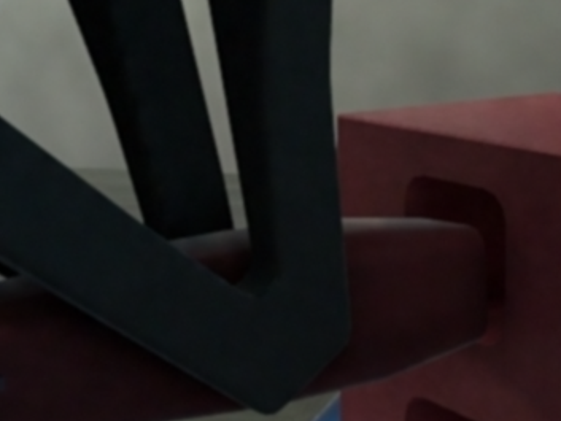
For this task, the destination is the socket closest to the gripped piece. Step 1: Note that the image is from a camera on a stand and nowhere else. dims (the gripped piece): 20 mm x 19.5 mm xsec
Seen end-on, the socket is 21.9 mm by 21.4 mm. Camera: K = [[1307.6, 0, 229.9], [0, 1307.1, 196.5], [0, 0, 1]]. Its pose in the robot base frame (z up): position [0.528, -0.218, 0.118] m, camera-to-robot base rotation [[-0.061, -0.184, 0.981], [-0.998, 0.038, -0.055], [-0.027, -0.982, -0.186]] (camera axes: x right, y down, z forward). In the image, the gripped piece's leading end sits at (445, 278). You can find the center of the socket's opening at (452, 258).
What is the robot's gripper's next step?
Tilt the gripped piece's back end 3 degrees further from the camera, pivoting on its leading end. Turn it 4 degrees clockwise, as seen from its back end. Shift the gripped piece 2.6 mm toward the top of the picture and 1.6 mm further from the camera. Then slide it straight in.
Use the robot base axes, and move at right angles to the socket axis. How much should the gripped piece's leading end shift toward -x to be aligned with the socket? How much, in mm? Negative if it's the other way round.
-2.1
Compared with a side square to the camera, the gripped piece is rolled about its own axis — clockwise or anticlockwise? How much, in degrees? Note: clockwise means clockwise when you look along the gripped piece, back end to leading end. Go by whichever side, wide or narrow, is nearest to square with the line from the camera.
clockwise, 15 degrees
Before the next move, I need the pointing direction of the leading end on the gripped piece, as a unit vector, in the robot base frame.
[0.48, -0.88, -0.01]
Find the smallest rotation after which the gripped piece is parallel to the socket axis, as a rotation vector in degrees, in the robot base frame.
[-1, 0, -3]
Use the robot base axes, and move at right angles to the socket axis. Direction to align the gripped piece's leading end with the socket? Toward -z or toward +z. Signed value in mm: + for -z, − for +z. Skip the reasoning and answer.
-2.0
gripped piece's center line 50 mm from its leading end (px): (113, 340)
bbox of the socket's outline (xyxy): [404, 170, 506, 352]
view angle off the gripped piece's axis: 50 degrees
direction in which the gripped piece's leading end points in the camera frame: [0.85, -0.11, 0.52]
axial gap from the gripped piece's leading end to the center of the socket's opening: 3.0 mm
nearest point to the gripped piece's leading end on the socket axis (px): (434, 261)
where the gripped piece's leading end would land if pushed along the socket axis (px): (463, 275)
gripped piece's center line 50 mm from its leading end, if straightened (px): (105, 340)
